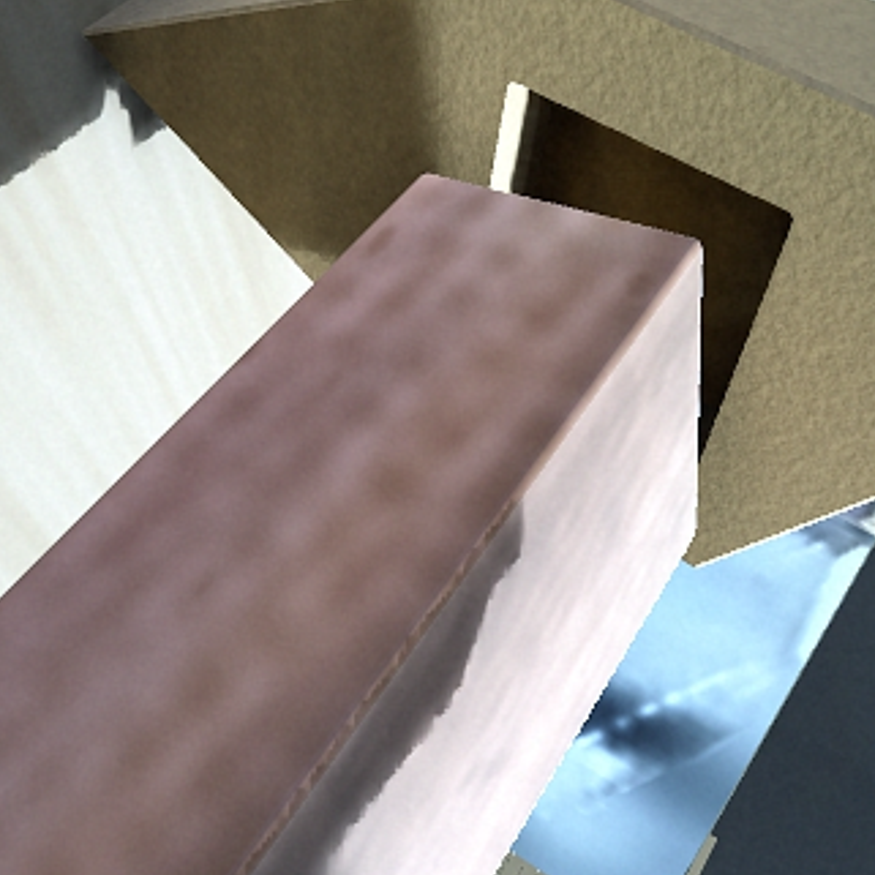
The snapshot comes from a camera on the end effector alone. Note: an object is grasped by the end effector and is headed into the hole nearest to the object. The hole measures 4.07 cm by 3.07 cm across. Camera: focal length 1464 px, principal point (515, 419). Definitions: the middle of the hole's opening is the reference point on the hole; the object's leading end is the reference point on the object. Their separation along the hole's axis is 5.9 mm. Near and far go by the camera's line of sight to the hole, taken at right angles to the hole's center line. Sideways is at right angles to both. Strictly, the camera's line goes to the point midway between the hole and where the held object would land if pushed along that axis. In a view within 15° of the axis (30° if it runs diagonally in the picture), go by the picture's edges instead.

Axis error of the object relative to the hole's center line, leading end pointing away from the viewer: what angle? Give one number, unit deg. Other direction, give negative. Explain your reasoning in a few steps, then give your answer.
If it were straight, the object would be seen about 48° from end-on
It's seen about 48° from end-on
Its tail end leans 48 - 48 = 0°
Final answer: 0
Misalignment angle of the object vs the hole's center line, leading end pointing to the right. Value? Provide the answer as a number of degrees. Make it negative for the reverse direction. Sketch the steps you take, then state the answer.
Leading end at (568, 358)
50 mm back along its center line: (298, 714)
If it were straight, that would be at (289, 710)
The difference has a component of 9.8 px to the right
At about 12.02 px/mm, that's 9.8 / 12.02 = 0.8 mm
Its tail end leans asin(0.8 / 50) = 1° that way, so its leading end points to the left
Final answer: -1
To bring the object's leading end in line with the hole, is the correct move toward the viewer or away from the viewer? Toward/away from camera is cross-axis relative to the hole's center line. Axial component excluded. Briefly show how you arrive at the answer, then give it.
Leading end at (568, 358), hole at (606, 298)
Gap along the axis ≈ 5.9 mm
Pushed straight in, it lands at (594, 326)
Its miss has a component of 30.1 px away from the viewer
Scale that way ≈ 6.57 px/mm
Offset = 30.1 / 6.57 = 4.6 mm
Final answer: toward
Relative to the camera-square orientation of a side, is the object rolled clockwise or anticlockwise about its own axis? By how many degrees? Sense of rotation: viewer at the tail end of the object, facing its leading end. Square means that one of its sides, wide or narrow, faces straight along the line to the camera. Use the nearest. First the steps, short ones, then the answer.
Across its leading end, its midline runs from (444, 323) to (701, 397)
Square to the camera, that would run from (454, 272) to (682, 445)
So it's rolled about 30° anticlockwise
Final answer: 30° anticlockwise
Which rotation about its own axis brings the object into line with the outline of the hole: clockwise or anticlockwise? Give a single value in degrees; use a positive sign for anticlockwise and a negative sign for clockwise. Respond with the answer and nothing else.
-14
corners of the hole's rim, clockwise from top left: (508, 79), (795, 214), (690, 485), (458, 363)
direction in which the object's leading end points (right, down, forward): [0.47, -0.62, 0.63]
